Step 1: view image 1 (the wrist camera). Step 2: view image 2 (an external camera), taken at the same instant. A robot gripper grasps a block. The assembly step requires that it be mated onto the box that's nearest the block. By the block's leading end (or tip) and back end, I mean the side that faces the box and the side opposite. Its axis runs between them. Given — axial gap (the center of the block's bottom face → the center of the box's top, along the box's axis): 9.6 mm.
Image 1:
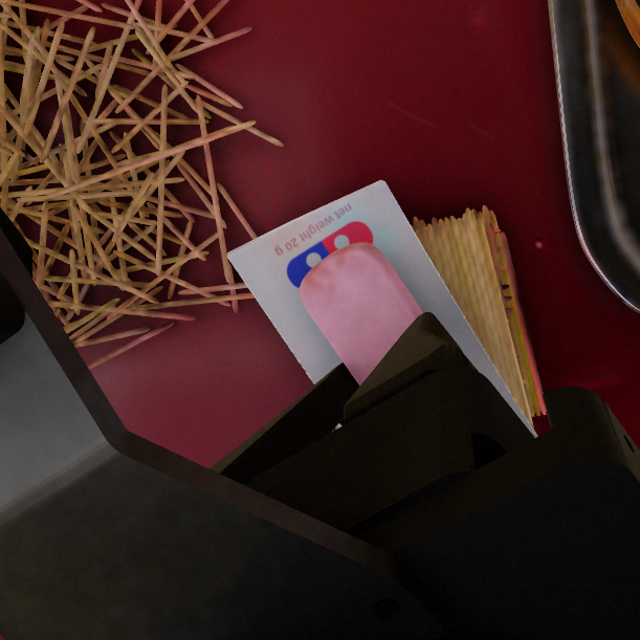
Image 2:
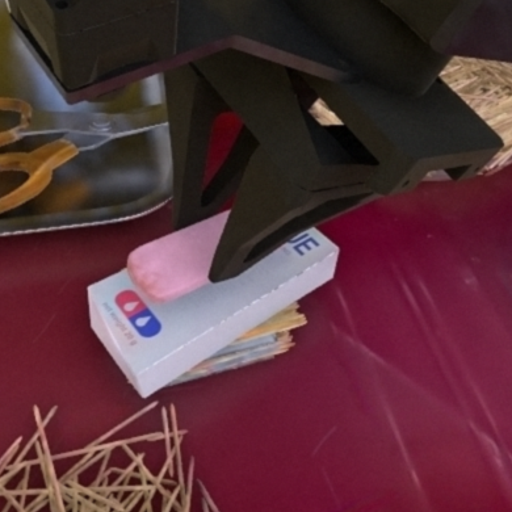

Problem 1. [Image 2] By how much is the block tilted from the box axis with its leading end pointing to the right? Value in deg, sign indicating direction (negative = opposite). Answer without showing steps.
-14

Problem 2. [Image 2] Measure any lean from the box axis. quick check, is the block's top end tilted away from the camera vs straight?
no

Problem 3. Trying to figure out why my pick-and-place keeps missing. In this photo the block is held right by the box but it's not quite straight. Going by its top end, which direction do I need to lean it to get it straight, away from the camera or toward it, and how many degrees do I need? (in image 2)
Away from the camera, 7°

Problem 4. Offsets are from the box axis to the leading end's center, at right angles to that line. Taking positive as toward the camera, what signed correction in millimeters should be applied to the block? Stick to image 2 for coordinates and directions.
+0.6 mm

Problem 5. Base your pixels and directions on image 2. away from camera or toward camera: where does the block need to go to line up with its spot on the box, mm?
toward camera, 0.6 mm

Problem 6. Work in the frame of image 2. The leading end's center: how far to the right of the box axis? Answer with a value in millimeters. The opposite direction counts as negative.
-2.2

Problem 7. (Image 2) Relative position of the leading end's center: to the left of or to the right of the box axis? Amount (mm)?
2.2 mm left
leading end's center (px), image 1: (403, 359)
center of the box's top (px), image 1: (402, 364)
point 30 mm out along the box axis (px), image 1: (396, 378)
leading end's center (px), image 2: (206, 254)
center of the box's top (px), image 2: (212, 270)
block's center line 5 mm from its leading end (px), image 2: (208, 247)
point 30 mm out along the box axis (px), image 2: (210, 219)
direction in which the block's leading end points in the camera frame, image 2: [-0.28, 0.53, 0.80]
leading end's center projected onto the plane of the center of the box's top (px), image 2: (206, 270)
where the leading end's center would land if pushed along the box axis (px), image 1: (405, 356)

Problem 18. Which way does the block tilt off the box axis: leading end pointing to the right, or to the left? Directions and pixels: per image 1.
right

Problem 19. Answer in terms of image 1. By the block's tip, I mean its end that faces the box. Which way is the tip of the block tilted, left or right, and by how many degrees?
Right, 7 degrees
